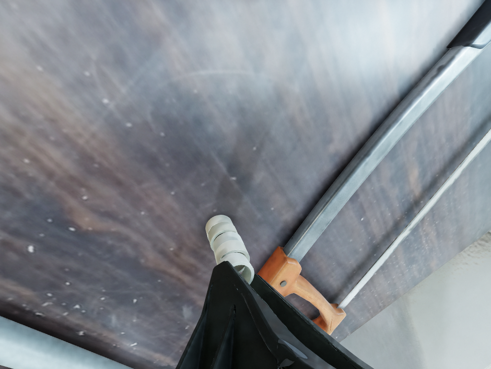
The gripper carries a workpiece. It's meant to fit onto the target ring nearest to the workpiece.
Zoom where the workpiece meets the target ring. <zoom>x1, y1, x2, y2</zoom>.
<zoom>190, 220, 290, 320</zoom>
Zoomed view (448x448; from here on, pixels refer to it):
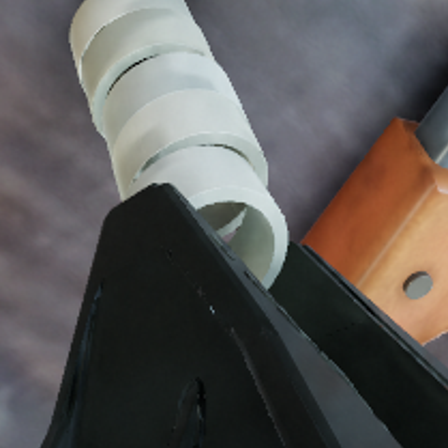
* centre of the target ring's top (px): (198, 192)
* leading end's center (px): (189, 212)
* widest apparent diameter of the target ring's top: 152 px
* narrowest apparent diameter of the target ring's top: 108 px
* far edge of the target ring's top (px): (216, 242)
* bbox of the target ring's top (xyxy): [126, 132, 268, 250]
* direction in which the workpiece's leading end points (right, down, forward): [-0.36, -0.27, 0.89]
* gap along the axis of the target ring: 3.0 mm
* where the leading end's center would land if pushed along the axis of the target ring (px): (184, 197)
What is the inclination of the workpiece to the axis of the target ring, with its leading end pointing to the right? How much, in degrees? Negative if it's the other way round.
-6
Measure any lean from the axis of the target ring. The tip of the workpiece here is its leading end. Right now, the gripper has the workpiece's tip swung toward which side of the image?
Left
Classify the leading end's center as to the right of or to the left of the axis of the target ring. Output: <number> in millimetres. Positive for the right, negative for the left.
-2.1
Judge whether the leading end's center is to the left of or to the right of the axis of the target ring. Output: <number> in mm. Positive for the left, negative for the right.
2.1
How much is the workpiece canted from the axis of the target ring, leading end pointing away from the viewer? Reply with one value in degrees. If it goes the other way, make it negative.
7
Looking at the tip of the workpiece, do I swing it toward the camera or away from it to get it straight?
Toward
